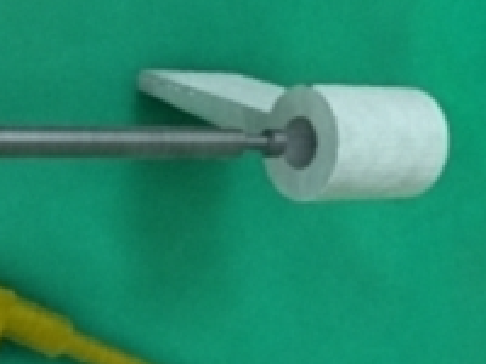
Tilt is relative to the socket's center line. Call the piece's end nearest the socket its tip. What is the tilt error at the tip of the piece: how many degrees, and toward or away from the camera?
7° toward the camera
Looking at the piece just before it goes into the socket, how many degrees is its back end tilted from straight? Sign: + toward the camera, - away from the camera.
-7°
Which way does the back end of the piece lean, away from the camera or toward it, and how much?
Away from the camera, 7 degrees.
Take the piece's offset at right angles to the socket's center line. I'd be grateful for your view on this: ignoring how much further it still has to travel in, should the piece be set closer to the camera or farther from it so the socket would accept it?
farther
